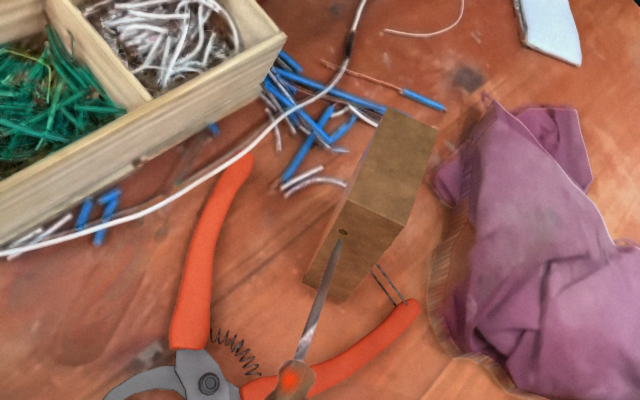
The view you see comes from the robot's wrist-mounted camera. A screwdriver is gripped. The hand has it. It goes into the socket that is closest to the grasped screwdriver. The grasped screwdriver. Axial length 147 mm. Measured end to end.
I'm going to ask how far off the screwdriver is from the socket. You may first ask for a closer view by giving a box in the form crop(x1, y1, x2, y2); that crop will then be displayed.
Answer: crop(280, 190, 380, 290)
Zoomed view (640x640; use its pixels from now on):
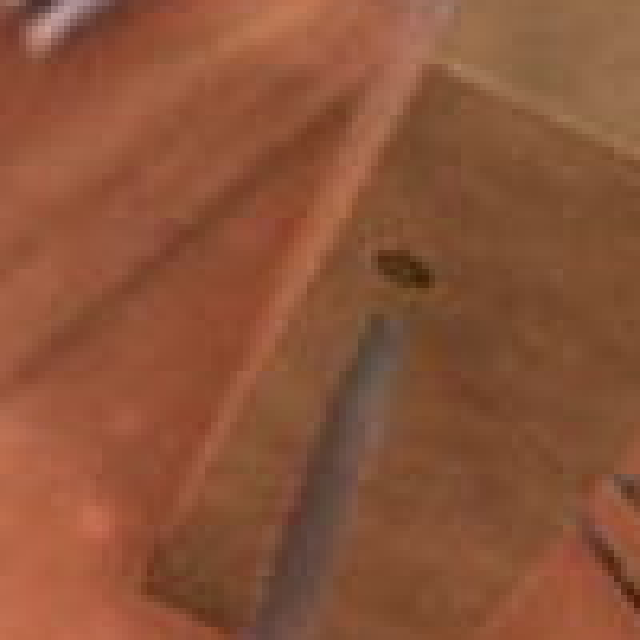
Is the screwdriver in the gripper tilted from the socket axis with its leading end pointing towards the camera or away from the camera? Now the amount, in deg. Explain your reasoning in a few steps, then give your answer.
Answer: If it were straight, the screwdriver would be seen about 60° from end-on
It's seen about 51° from end-on
Its back end leans 60 - 51 = 9° towards the camera, so its leading end points away from the camera
Final answer: away, 9°
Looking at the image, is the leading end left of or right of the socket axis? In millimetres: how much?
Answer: right, 0.3 mm
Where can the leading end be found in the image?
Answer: (385, 323)
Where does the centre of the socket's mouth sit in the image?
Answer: (403, 270)
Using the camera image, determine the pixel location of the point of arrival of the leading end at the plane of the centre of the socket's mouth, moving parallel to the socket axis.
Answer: (416, 249)
